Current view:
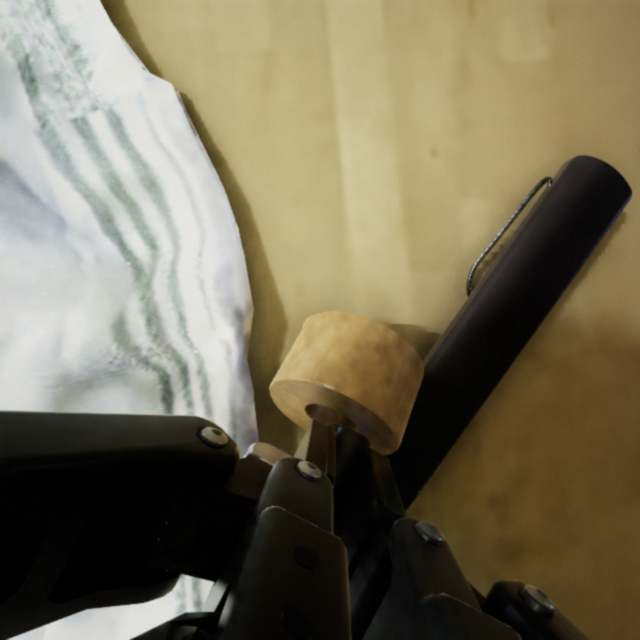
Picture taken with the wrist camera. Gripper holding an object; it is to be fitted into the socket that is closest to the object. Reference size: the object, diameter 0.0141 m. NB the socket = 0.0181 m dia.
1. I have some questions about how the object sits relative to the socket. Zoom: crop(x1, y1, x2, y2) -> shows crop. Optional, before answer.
crop(280, 330, 480, 530)
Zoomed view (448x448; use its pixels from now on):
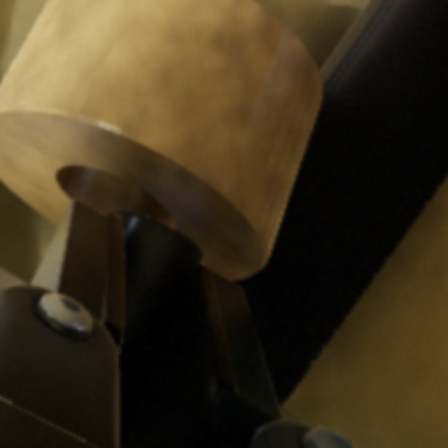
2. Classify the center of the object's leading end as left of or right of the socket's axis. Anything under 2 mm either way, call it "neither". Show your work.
Leading end at (158, 228), socket at (114, 201)
Gap along the axis ≈ 1.9 mm
Pushed straight in, it lands at (163, 216)
Its miss has a component of 50.3 px right
Scale that way ≈ 7.38 px/mm
Offset = 50.3 / 7.38 = 6.8 mm
So: Right
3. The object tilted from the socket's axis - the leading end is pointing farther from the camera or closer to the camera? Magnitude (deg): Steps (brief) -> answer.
Leading end at (158, 228)
10 mm back along its center line: (128, 299)
If it were straight, that would be at (129, 297)
The difference has a component of 2.6 px farther from the camera
At about 2.18 px/mm, that's 2.6 / 2.18 = 1.2 mm
Its back end leans asin(1.2 / 10) = 7° that way, so its leading end points closer to the camera
So: 7° closer
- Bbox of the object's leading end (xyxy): [110, 202, 207, 253]
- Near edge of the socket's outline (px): (122, 178)
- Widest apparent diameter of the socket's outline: 131 px
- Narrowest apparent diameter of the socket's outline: 46 px
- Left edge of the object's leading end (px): (109, 205)
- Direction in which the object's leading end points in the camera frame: [0.41, -0.80, 0.43]
